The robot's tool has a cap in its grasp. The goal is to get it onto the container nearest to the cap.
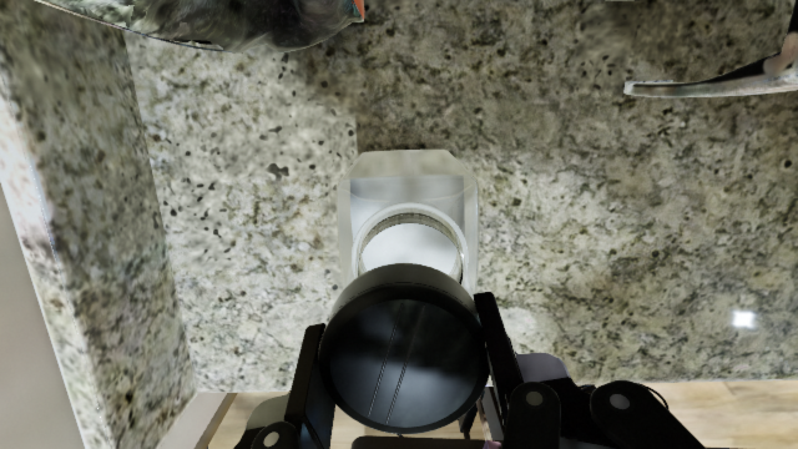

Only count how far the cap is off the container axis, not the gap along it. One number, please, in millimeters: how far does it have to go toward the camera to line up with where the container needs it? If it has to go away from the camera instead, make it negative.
+8 mm
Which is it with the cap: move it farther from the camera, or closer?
Move it closer to the camera, 8 mm.
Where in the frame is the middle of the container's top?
(410, 273)
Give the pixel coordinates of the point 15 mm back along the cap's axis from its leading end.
(404, 358)
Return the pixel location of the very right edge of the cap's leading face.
(481, 330)
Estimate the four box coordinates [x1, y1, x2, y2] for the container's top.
[354, 220, 466, 322]
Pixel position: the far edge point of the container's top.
(412, 323)
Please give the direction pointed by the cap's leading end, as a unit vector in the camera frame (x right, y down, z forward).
[0.02, -0.29, 0.96]
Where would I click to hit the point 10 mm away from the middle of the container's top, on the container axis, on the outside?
(411, 283)
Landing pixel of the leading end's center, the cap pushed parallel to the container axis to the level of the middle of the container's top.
(404, 290)
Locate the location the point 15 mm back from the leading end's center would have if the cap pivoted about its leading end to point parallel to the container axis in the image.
(405, 358)
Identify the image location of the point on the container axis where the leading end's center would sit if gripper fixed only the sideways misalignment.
(412, 312)
